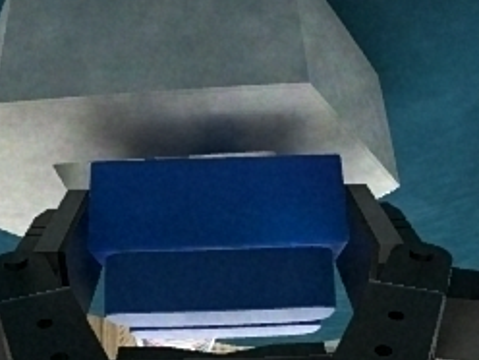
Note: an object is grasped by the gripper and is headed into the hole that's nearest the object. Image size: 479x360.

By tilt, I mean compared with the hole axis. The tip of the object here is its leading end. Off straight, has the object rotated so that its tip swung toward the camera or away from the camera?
Toward the camera
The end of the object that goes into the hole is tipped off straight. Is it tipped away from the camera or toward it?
toward
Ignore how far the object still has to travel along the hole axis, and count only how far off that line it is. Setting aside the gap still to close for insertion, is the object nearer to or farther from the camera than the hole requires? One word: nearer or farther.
nearer
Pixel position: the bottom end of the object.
x=218, y=197
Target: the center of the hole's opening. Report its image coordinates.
x=172, y=202
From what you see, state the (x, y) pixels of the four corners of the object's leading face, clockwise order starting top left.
x=89, y=159, x=341, y=151, x=311, y=224, x=129, y=229
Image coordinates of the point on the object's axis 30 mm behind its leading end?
x=221, y=302
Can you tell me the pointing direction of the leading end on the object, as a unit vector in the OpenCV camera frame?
[-0.04, -0.93, 0.36]
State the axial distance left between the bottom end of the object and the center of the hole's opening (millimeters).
9 mm
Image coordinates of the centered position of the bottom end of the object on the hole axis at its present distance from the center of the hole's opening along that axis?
x=173, y=229
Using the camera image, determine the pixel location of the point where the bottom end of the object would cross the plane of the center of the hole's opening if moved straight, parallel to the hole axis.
x=216, y=167
